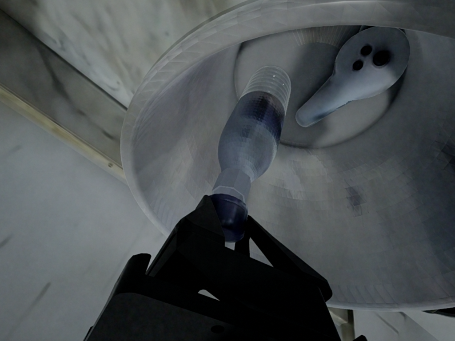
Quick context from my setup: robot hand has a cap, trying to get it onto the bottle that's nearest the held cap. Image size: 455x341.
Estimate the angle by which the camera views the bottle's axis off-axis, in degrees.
54 deg
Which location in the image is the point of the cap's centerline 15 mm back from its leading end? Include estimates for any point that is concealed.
(222, 222)
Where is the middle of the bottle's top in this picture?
(228, 197)
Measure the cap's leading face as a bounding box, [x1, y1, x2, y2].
[205, 192, 248, 216]
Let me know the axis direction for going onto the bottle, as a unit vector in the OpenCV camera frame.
[0.29, -0.68, 0.67]
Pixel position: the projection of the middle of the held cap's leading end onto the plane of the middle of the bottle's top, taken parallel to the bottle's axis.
(230, 194)
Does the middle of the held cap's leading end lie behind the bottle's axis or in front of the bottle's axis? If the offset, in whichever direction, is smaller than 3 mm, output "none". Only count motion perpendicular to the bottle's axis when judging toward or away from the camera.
In front
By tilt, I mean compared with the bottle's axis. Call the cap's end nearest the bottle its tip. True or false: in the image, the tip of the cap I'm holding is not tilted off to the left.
False
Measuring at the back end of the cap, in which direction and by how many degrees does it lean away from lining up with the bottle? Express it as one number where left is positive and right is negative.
-5°
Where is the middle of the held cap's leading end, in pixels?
(226, 204)
